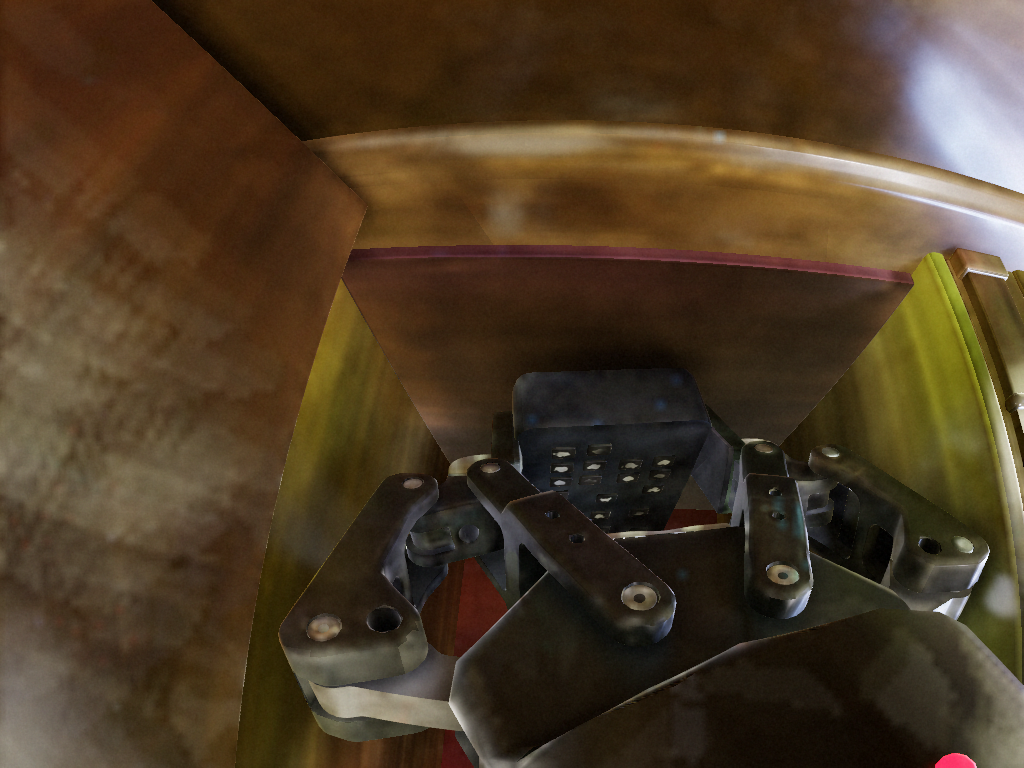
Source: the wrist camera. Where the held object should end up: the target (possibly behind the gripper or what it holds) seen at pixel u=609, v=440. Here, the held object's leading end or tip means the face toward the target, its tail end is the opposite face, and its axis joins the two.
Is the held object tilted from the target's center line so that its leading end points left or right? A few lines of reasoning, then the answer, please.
Leading end at [585, 482]
10 mm back along its center line: [588, 504]
If it were straight, that would be at [584, 506]
The difference has a component of 4.1 px right
At about 2.52 px/mm, that's 4.1 / 2.52 = 1.6 mm
Its tail end leans asin(1.6 / 10) = 9° that way, so its leading end points left
So: Left
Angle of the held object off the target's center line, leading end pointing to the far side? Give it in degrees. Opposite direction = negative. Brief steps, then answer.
If it were straight, the held object would be seen about 73° from end-on
It's seen about 59° from end-on
Its tail end leans 73 - 59 = 14° to the near side, so its leading end points to the far side
So: +14
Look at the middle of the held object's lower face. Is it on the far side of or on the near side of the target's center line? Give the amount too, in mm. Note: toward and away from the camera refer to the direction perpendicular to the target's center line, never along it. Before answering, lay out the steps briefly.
Leading end at [585, 482], target at [609, 440]
Gap along the axis ≈ 23.1 mm
Pushed straight on, it lands at [587, 430]
Its miss has a component of 9.7 px to the near side
Scale that way ≈ 0.89 px/mm
Offset = 9.7 / 0.89 = 10.9 mm
So: Near side, 10.9 mm
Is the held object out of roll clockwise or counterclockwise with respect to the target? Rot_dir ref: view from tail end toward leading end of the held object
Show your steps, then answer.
Across its leading end, its midline runs from [516, 486] to [651, 478]
Matched to the target, that would run from [516, 489] to [652, 475]
So it's rolled about 5° clockwise
So: Clockwise
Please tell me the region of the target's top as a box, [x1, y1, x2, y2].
[328, 260, 917, 510]
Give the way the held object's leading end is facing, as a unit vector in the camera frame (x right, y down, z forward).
[-0.04, -0.73, 0.68]
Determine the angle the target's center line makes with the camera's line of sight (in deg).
68°
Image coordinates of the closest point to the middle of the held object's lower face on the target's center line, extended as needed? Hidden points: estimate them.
[607, 491]
